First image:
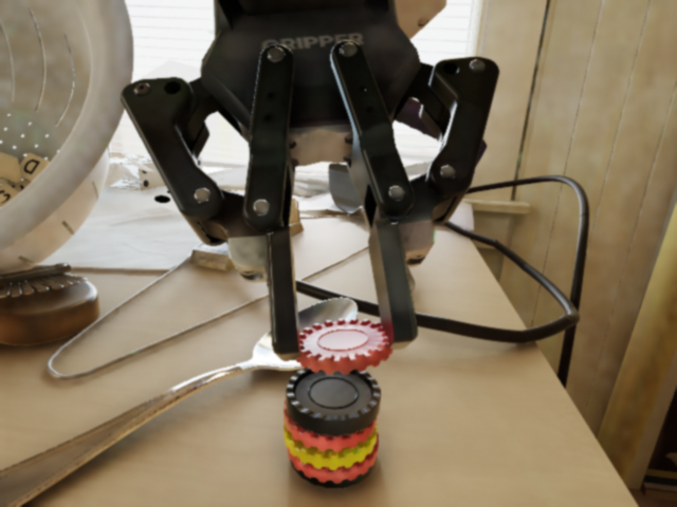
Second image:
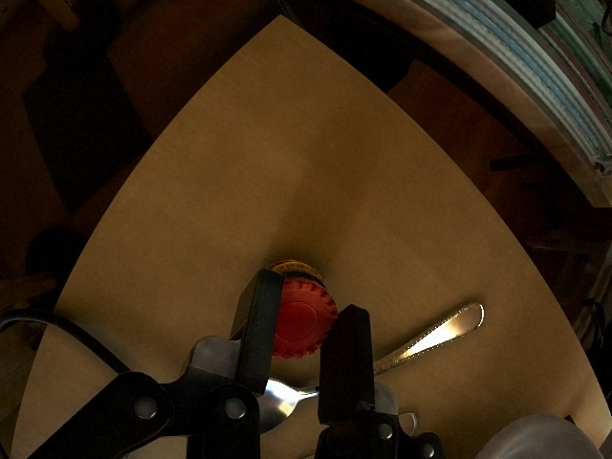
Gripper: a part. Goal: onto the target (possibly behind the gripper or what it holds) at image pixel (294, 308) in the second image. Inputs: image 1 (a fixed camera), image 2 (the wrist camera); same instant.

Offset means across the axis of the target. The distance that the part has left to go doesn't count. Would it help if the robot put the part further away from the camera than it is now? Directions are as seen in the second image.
Yes

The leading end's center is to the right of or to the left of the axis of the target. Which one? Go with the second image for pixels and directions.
Left

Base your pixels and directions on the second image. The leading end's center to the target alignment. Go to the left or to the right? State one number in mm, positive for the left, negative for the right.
-1.7

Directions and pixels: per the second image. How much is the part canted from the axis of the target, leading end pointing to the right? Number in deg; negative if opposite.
-0.2

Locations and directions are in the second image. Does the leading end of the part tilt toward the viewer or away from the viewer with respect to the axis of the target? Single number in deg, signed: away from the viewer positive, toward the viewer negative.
-9.6
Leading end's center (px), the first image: (343, 350)
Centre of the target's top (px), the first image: (333, 387)
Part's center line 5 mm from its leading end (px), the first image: (342, 336)
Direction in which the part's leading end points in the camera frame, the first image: [0.08, 0.98, 0.20]
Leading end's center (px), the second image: (292, 316)
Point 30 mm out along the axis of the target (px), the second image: (305, 336)
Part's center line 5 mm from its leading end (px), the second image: (295, 323)
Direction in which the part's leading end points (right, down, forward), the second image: [-0.21, -0.21, 0.96]
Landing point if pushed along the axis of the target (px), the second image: (288, 305)
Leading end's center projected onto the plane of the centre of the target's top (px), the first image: (341, 388)

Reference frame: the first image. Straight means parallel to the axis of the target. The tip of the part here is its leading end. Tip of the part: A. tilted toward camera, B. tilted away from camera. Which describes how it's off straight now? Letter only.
A

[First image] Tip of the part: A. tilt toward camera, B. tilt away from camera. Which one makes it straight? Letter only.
B
